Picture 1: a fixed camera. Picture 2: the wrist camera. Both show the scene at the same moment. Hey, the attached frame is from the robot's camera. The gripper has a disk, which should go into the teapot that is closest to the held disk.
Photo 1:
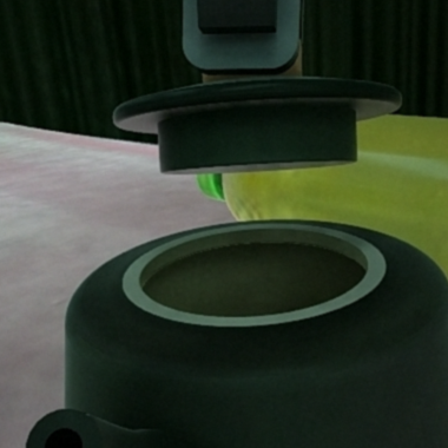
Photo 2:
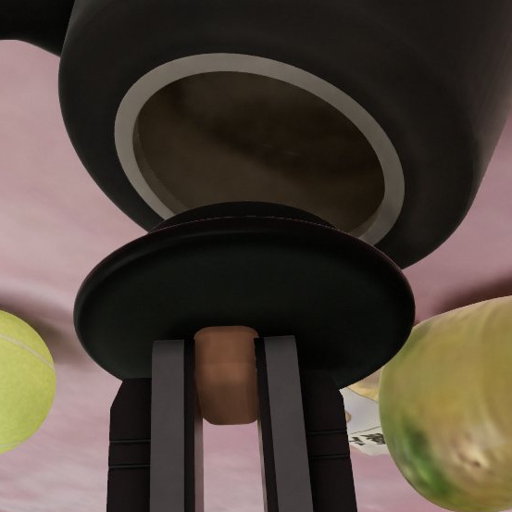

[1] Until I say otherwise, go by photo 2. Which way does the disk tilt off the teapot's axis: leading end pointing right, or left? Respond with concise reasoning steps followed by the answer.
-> Leading end at (244, 273)
20 mm back along its center line: (246, 368)
If it were straight, that would be at (215, 365)
The difference has a component of 30.4 px right
At about 5.74 px/mm, that's 30.4 / 5.74 = 5.3 mm
Its tail end leans asin(5.3 / 20) = 15° that way, so its leading end points left
Answer: Left
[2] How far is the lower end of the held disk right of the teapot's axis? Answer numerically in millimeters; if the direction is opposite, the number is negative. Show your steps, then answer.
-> Leading end at (244, 273), teapot at (256, 176)
Gap along the axis ≈ 21.2 mm
Pushed straight in, it lands at (271, 188)
Its miss has a component of 17.4 px right
Scale that way ≈ 5.08 px/mm
Offset = 17.4 / 5.08 = 3.4 mm
Answer: +3.4
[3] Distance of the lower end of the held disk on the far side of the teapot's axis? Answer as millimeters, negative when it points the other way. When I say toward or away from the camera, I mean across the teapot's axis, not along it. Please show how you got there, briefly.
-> Photo 2: leading end at (244, 273), teapot at (256, 176)
Photo 1: leading end at (257, 168), teapot at (251, 265)
Let g be the gap along the axis, d the offset away from photo 2's camera, and s the offset to the right in photo 2
s ≈ 3.4 mm
In photo 2 it looks 17.4 mm out along the axis: 0.77 g + 0.64 d - 0.01 s = 17.4
In photo 1 it looks 2.9 mm across the axis (right is positive): 0.95 d + 0.32 s = 2.9
Solving: g = 21.1 mm, d = 1.9 mm
Answer: +1.9
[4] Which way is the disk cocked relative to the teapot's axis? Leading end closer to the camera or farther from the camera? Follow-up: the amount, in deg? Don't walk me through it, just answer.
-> 3° farther
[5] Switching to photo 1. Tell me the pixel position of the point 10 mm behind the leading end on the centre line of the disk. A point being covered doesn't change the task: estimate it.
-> (255, 121)
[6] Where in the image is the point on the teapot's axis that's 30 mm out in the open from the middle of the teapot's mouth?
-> (241, 130)
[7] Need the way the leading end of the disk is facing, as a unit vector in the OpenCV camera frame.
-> [0.05, 0.99, 0.10]
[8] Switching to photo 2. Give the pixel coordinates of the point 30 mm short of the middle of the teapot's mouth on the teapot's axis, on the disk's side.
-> (215, 301)
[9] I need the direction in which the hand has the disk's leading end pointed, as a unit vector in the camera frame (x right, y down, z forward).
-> [-0.03, -0.87, 0.49]
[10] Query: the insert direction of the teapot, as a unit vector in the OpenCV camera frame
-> [0.24, -0.85, 0.47]
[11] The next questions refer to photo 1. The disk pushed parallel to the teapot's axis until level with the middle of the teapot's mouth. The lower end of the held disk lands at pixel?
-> (264, 259)
